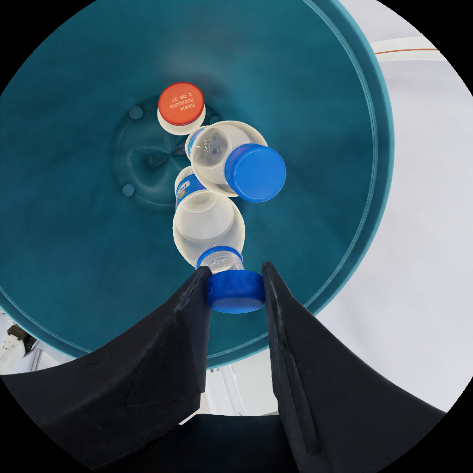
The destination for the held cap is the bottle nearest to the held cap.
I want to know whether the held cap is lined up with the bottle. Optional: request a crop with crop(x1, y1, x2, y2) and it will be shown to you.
crop(170, 230, 280, 340)
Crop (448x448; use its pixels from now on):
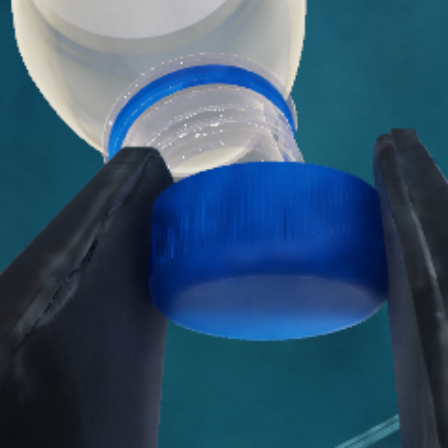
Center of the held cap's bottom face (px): [268, 217]
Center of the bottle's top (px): [223, 205]
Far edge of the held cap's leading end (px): [290, 260]
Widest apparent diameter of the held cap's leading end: 233 px
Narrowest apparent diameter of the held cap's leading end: 102 px
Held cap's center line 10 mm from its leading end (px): [270, 288]
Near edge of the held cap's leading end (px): [240, 161]
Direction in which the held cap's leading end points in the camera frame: [-0.02, -0.77, 0.64]
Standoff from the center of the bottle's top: 11.4 mm
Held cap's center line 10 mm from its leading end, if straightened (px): [290, 273]
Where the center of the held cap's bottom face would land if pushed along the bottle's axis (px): [246, 162]
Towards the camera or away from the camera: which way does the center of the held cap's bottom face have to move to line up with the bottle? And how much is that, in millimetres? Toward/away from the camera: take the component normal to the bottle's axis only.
Away, 6.7 mm
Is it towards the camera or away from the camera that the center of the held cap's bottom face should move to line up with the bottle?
Away
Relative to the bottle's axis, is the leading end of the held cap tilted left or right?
Right
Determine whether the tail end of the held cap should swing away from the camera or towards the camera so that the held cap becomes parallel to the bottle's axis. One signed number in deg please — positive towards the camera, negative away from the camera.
+15.4
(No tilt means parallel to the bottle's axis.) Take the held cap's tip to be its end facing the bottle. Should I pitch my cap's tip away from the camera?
Yes.
